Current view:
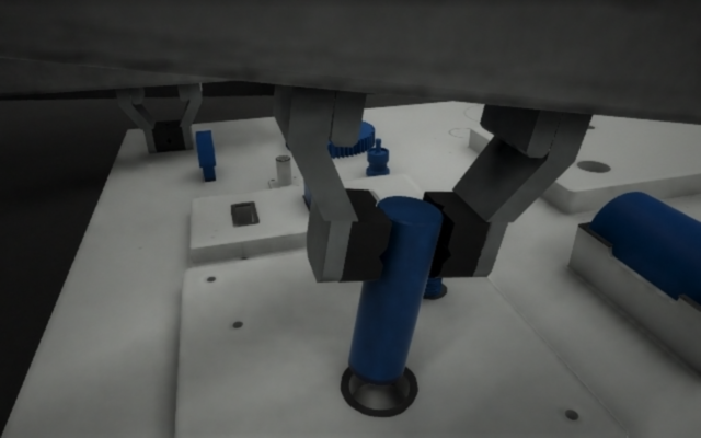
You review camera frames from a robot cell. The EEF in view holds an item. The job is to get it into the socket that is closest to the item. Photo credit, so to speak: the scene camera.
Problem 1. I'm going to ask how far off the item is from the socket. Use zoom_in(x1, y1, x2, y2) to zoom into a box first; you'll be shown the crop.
zoom_in(250, 148, 540, 438)
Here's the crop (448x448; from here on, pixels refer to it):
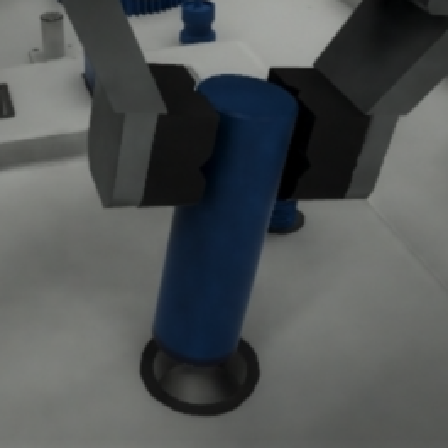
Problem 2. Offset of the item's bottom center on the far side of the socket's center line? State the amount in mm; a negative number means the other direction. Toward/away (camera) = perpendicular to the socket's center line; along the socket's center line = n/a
3.0
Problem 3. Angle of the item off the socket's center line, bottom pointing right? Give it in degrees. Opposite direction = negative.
-8.6
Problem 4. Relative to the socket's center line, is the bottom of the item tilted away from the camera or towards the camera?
towards
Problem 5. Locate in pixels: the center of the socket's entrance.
[200, 366]
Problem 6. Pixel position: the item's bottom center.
[194, 336]
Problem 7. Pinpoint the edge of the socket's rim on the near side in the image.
[199, 404]
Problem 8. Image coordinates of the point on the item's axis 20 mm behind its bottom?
[213, 248]
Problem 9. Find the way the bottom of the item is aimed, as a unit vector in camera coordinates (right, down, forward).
[-0.14, 0.89, 0.43]
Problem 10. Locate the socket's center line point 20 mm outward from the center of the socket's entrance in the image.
[201, 282]
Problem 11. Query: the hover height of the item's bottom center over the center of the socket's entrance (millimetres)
4.3
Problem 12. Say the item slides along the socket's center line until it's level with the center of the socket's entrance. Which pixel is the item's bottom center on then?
[194, 353]
